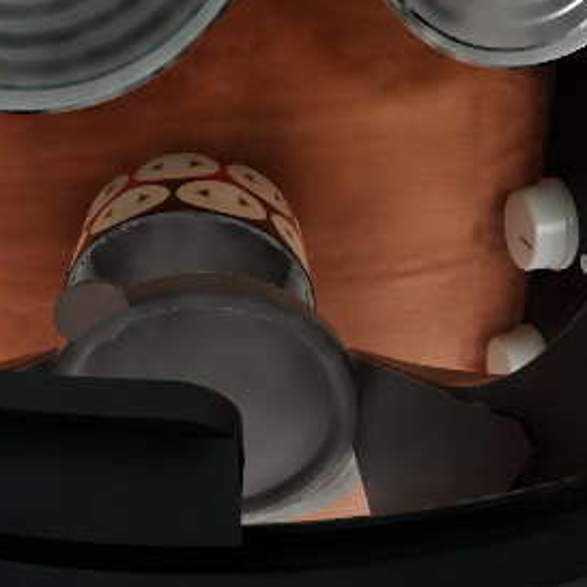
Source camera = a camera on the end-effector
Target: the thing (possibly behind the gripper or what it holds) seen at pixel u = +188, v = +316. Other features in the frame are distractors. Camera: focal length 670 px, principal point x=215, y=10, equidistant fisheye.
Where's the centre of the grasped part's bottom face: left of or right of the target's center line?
Right
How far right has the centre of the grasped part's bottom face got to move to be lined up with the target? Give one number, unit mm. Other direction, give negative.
-4
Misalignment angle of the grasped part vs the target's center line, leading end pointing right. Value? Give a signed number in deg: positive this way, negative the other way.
0
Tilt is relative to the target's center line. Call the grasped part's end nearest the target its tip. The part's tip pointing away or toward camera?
away
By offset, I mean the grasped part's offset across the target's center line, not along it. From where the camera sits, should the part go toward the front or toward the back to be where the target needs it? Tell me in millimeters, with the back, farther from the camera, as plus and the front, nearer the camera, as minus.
-5 mm
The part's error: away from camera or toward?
Away from the camera.
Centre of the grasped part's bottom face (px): x=203, y=399
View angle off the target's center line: 39°
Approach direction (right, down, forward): [-0.01, -0.22, 0.97]
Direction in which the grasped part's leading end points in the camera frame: [0.00, -0.06, 1.00]
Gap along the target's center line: 24 mm
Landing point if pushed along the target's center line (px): x=204, y=331
